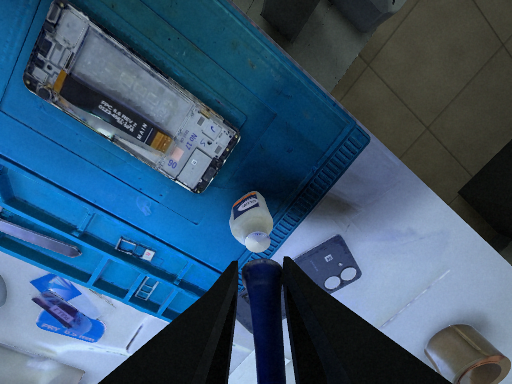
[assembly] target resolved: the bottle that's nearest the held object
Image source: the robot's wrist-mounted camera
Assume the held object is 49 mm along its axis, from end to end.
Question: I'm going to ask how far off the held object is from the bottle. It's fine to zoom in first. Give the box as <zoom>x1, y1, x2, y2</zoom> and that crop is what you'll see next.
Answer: <zoom>130, 134, 380, 384</zoom>
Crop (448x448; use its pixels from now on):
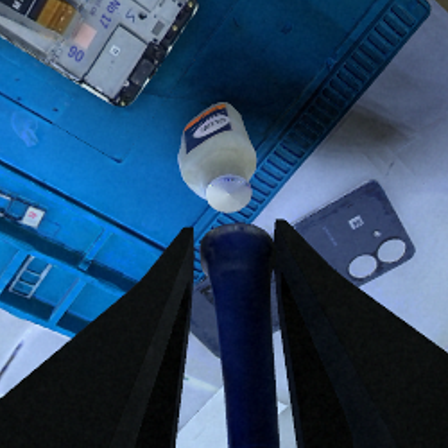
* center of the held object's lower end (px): (236, 246)
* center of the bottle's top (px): (228, 194)
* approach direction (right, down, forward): [-0.08, -0.30, 0.95]
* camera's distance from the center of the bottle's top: 14.0 cm
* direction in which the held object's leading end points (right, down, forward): [-0.05, -0.48, 0.88]
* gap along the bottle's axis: 28.9 mm
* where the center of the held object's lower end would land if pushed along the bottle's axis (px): (228, 194)

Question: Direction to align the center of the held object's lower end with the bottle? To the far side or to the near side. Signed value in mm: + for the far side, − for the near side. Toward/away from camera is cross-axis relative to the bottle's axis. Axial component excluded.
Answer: -0.1

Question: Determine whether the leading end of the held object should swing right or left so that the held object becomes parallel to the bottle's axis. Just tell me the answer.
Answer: left

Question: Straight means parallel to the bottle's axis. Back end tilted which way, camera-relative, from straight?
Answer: Away from the camera.

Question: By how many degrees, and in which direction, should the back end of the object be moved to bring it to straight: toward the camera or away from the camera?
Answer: 10°, toward the camera

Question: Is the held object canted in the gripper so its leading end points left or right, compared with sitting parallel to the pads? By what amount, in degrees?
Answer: 3 deg left
